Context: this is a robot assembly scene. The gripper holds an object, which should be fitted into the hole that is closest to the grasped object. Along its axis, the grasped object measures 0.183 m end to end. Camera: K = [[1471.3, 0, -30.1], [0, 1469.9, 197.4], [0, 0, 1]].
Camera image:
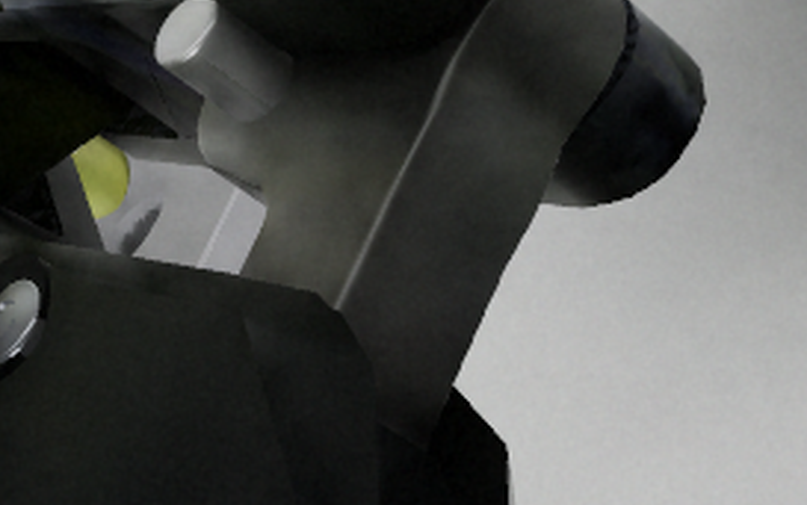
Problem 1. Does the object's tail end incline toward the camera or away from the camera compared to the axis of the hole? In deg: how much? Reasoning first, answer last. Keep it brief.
If it were straight, the object would be seen about 61° from end-on
It's seen about 56° from end-on
Its tail end leans 61 - 56 = 5° toward the camera, so its leading end points away from the camera
Answer: 5° toward
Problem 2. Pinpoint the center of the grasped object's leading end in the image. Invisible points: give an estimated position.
[111, 194]
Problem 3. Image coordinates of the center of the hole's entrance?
[128, 235]
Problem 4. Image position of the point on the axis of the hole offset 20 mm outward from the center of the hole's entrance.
[15, 173]
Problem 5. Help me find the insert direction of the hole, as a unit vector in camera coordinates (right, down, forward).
[0.81, 0.43, 0.41]
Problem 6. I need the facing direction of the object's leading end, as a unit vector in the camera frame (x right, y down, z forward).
[0.77, 0.43, 0.48]
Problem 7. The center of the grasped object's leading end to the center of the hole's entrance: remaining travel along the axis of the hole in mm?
6.8 mm
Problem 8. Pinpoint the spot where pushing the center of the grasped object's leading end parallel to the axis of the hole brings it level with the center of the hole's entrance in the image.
[149, 215]
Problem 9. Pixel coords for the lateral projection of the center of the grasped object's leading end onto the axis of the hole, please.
[90, 214]
